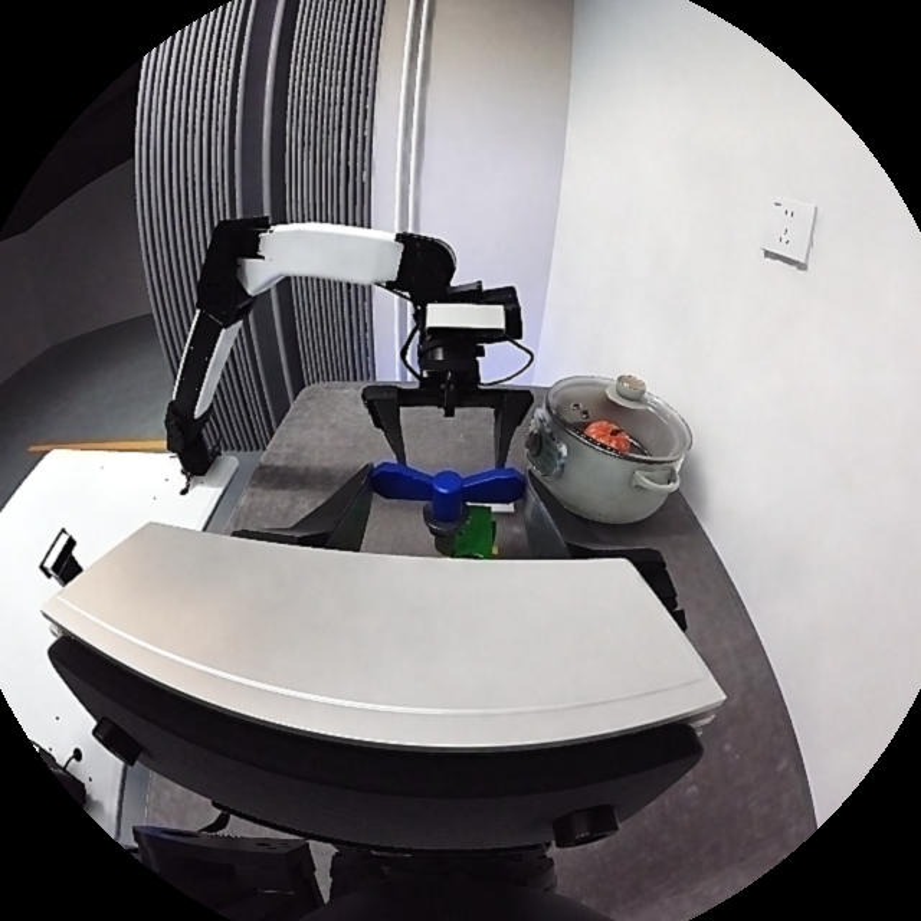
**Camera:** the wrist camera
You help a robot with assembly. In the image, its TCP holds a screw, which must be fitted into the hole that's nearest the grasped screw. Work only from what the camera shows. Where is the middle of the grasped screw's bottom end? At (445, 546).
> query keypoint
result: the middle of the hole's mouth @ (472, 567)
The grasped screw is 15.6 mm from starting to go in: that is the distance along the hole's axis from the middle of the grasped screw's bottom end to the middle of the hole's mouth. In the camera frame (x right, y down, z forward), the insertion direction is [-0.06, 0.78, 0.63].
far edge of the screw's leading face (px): (446, 538)
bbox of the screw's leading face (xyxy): [434, 538, 455, 555]
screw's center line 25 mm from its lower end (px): (446, 518)
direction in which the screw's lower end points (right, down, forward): [-0.06, 0.76, 0.64]
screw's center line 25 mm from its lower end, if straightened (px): (446, 517)
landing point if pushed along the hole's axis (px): (444, 562)

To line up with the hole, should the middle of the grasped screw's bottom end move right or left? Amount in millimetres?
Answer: right, 17.2 mm

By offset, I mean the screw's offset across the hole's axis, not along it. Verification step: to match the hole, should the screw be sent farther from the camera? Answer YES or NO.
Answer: NO

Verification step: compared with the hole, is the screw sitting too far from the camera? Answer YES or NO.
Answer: YES
